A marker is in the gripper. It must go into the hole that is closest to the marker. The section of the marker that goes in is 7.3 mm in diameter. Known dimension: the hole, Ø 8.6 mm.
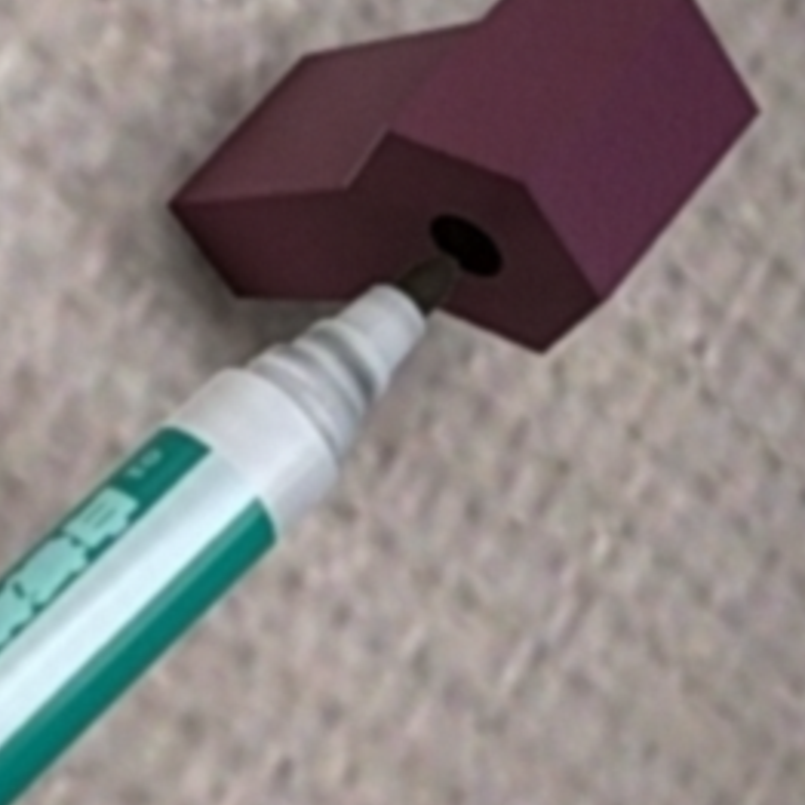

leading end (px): [451, 260]
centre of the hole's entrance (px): [465, 245]
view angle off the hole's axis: 60 degrees
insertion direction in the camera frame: [0.65, -0.71, 0.28]
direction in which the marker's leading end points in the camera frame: [0.72, -0.64, 0.27]
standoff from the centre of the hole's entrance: 2.7 mm
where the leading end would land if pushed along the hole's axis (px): [466, 242]
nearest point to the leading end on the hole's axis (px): [450, 263]
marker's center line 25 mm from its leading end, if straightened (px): [304, 433]
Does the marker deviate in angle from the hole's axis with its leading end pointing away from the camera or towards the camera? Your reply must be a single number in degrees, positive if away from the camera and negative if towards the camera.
0
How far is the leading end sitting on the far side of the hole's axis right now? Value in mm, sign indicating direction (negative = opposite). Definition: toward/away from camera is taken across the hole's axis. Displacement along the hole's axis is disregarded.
-0.5
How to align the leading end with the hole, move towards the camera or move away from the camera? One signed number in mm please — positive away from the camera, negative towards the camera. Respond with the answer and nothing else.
0.5
